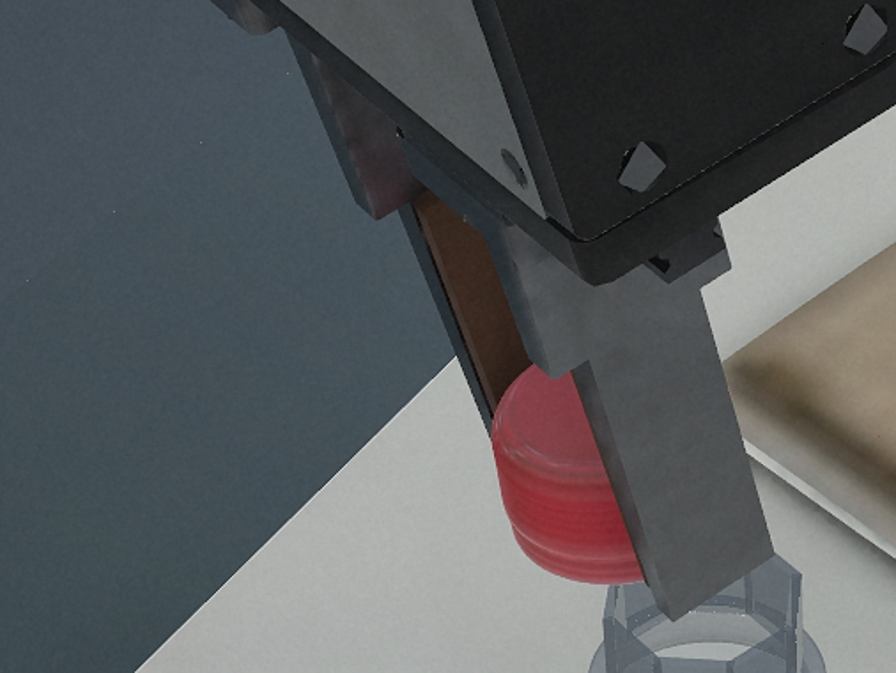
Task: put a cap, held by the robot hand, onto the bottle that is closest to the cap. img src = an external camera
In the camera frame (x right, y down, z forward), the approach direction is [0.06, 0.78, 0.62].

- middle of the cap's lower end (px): (629, 504)
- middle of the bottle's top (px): (702, 597)
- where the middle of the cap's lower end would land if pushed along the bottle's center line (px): (631, 537)
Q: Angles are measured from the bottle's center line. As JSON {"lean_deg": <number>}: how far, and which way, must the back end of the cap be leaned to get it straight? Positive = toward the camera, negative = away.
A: {"lean_deg": 2}
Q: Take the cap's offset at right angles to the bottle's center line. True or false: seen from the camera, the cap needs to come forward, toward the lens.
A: True
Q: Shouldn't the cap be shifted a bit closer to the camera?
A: Yes
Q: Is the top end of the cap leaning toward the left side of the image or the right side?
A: Left side
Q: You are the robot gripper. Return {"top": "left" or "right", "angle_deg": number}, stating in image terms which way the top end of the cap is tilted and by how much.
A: {"top": "left", "angle_deg": 7}
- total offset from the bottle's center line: 14.9 mm
